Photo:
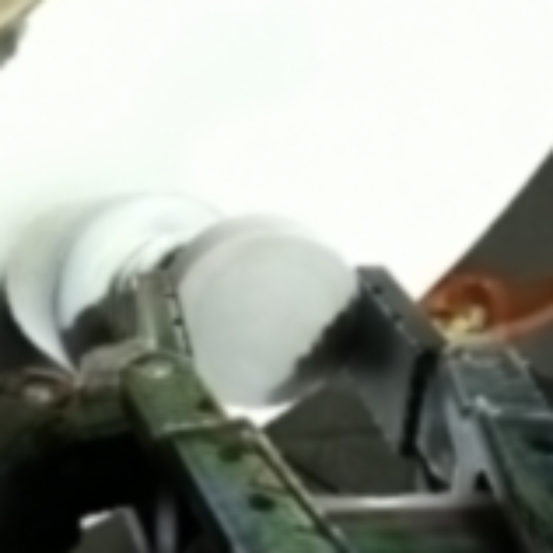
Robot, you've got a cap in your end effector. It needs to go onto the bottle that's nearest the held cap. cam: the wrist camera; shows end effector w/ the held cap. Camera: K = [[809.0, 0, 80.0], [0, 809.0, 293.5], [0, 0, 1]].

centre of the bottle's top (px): (205, 316)
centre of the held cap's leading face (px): (253, 302)
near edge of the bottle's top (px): (134, 296)
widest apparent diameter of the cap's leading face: 193 px
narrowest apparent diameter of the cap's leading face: 168 px
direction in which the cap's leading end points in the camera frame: [-0.01, -0.41, 0.91]
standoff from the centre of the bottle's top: 10.5 mm
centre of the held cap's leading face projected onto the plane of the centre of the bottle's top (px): (231, 296)
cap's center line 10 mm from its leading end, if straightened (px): (278, 308)
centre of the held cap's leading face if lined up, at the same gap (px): (226, 323)
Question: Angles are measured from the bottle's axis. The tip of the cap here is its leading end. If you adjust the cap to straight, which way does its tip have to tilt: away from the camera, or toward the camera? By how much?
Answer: Toward the camera, 9.8 degrees
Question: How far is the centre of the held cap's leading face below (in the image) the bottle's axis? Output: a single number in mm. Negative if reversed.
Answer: -5.7
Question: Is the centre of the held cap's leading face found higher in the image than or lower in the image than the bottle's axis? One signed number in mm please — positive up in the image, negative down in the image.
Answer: 5.7
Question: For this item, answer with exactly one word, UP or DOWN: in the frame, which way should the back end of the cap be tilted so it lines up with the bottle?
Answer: UP
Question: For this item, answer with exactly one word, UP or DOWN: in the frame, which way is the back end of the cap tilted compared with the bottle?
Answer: DOWN
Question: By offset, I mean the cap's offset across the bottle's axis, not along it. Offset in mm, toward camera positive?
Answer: -4.7 mm
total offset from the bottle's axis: 7.4 mm
